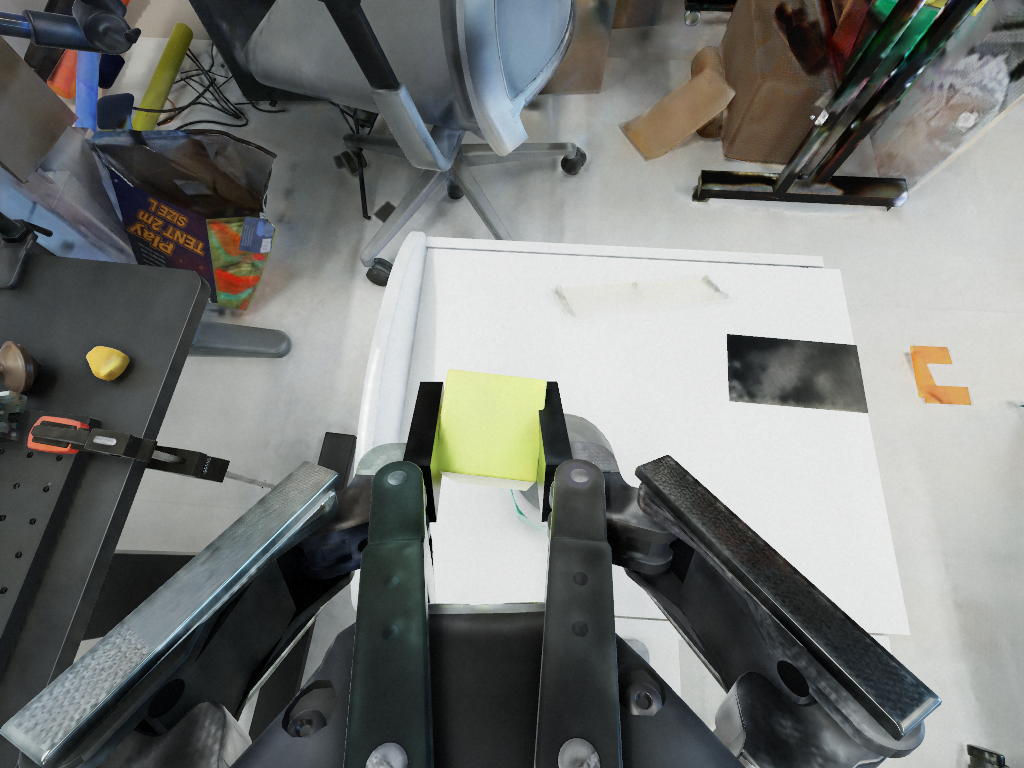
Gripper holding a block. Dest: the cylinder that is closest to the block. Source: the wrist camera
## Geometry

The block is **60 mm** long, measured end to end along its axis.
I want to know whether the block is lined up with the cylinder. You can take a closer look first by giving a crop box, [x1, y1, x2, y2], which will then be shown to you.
[290, 300, 660, 670]
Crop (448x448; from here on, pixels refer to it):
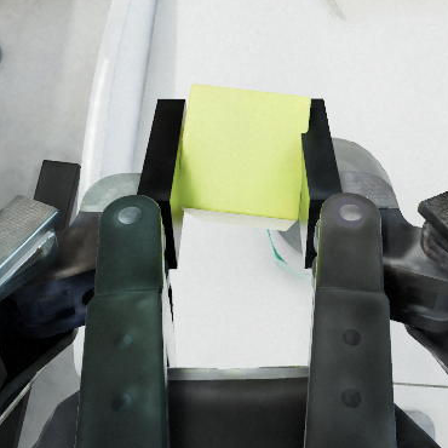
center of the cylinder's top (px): (330, 200)
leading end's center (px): (248, 181)
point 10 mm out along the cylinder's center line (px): (333, 194)
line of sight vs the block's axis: 7°
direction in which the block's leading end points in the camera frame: [-0.01, 0.25, 0.97]

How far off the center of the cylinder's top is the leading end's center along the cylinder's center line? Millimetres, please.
Can't tell exactly from nearly end-on: about 0 to 13 mm. A look from the side would help.
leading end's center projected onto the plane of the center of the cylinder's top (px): (249, 186)

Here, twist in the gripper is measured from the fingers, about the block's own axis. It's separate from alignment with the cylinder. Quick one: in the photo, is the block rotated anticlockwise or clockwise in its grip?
It's rotated clockwise in its grip.

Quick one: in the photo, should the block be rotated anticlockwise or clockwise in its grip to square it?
It should be rotated anticlockwise in its grip.

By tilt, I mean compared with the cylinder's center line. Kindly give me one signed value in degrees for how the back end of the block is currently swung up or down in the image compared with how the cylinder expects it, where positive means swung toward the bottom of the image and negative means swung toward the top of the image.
+5°

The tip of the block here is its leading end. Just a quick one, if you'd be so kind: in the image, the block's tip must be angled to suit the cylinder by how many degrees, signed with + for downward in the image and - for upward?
+5°

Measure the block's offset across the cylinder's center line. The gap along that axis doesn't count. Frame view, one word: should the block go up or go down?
down

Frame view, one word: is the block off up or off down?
up

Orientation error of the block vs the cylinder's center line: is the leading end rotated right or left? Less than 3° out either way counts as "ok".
ok
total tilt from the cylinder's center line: 6°
